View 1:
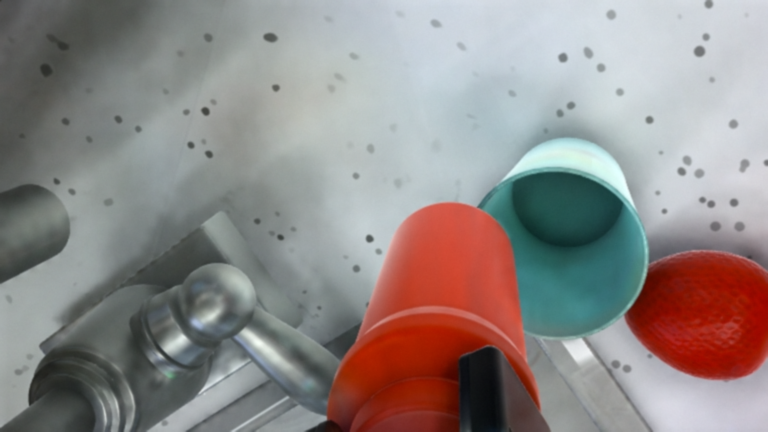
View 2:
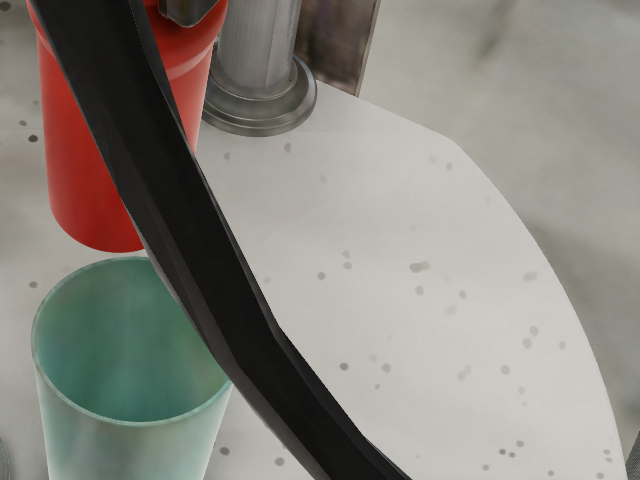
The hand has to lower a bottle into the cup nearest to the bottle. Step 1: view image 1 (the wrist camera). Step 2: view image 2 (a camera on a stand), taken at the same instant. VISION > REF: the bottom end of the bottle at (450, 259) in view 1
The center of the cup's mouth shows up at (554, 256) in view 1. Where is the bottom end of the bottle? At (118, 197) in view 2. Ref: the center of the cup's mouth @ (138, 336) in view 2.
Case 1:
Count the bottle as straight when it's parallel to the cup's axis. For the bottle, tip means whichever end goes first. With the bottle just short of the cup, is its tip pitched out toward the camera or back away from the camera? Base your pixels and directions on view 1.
Out toward the camera

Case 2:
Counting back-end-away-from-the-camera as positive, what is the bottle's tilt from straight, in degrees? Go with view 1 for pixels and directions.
2 degrees
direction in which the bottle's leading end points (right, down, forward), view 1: [0.11, -0.34, 0.93]
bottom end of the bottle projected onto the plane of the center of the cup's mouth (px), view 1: (463, 235)
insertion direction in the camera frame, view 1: [0.24, -0.27, 0.93]
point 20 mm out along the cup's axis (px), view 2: (143, 281)
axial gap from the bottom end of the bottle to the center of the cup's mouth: 20.6 mm
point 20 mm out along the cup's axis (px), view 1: (548, 281)
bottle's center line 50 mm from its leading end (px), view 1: (440, 357)
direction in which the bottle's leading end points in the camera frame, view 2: [-0.14, 0.53, 0.84]
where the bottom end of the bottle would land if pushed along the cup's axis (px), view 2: (114, 255)
